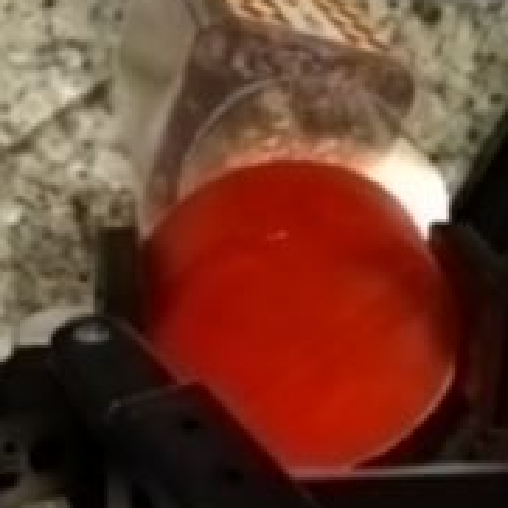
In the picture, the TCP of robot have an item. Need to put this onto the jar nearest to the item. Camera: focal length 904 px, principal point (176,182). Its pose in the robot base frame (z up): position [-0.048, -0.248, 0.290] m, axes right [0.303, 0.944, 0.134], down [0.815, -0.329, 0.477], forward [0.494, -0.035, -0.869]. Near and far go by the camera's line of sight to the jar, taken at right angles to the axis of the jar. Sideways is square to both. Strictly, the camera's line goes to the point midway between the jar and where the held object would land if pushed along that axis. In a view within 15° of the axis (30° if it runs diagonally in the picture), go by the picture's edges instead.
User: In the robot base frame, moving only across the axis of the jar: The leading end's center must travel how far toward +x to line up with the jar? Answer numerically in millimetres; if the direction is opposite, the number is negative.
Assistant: -2.1
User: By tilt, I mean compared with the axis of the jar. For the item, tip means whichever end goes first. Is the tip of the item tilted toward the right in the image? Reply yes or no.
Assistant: yes
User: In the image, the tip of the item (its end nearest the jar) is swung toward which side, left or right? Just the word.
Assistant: right
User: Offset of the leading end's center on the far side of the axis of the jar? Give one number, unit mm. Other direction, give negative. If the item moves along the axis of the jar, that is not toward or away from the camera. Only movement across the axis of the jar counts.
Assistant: 0.8
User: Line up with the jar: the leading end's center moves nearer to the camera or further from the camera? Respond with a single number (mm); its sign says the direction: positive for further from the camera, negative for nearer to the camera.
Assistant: -0.8
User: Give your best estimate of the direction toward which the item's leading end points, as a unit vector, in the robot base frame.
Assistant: [0.03, 0.05, -1.00]
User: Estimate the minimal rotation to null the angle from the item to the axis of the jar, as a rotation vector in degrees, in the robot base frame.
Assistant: [-3, 2, 0]
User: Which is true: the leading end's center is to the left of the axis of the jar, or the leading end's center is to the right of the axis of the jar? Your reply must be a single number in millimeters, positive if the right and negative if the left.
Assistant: -12.1
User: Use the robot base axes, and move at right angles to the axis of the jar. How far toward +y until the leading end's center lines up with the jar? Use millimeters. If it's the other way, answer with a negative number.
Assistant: 12.0
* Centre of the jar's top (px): (324,240)
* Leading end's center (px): (279,292)
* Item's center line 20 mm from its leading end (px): (299,359)
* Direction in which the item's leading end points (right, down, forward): [-0.08, -0.47, 0.88]
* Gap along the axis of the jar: 8.2 mm
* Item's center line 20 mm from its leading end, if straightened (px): (306,360)
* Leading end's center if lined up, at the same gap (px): (336,263)
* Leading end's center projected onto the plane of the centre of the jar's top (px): (269,268)
